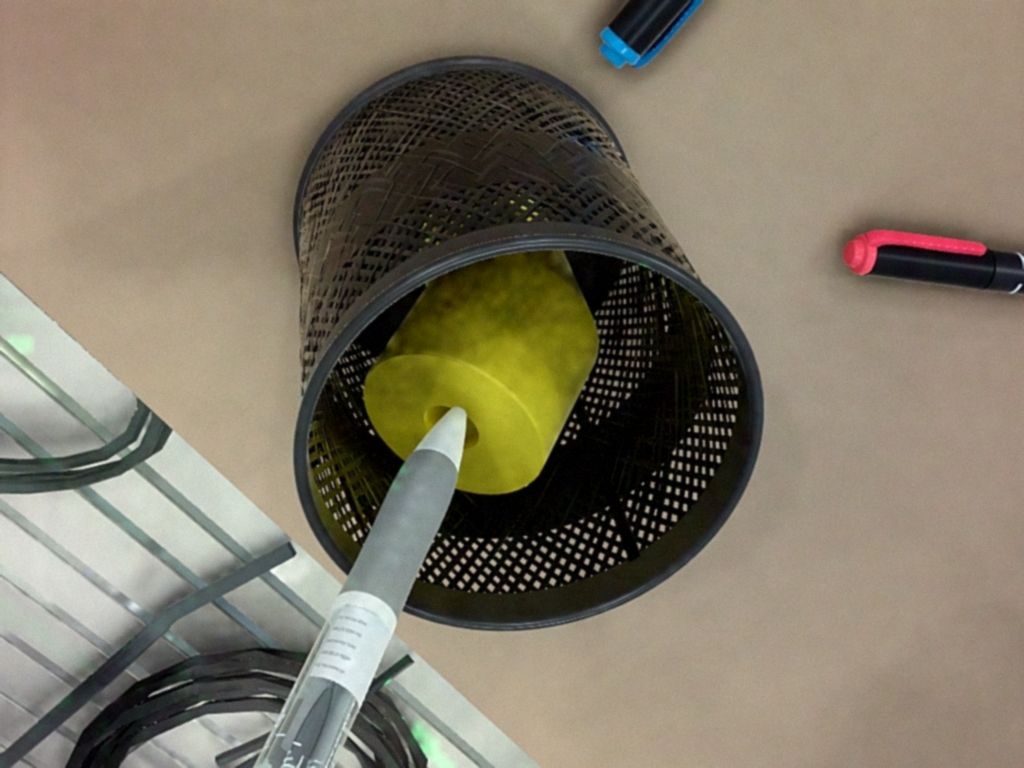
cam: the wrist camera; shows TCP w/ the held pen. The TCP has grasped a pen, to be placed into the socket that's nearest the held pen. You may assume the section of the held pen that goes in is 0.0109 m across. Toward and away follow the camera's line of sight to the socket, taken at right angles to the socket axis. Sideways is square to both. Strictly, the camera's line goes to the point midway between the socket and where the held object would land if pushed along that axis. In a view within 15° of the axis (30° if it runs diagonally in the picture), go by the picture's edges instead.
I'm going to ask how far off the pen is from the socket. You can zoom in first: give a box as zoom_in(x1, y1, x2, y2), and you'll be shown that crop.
zoom_in(330, 300, 660, 630)
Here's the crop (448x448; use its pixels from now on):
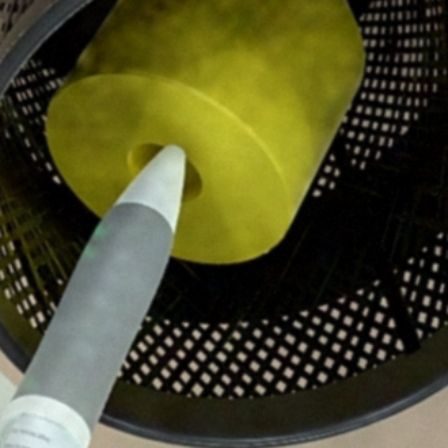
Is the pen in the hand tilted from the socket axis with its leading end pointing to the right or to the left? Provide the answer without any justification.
Left
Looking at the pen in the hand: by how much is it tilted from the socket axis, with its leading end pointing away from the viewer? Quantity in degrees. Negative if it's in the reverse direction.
8
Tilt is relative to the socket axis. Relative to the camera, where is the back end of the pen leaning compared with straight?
Toward the camera
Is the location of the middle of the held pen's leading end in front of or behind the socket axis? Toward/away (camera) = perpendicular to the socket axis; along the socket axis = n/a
In front
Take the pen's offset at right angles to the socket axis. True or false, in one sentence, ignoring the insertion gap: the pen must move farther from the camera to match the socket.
True, it must move farther from the camera.
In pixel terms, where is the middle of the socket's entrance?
(164, 173)
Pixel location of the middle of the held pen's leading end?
(174, 153)
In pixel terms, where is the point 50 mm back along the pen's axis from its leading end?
(50, 421)
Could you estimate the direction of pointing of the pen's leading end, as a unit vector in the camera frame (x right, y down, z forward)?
[0.27, -0.63, 0.73]
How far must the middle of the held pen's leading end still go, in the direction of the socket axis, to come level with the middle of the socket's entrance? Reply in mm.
2.8 mm
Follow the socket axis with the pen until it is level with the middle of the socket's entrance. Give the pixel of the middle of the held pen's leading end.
(182, 139)
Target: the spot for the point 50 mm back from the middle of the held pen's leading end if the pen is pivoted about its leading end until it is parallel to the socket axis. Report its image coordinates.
(10, 433)
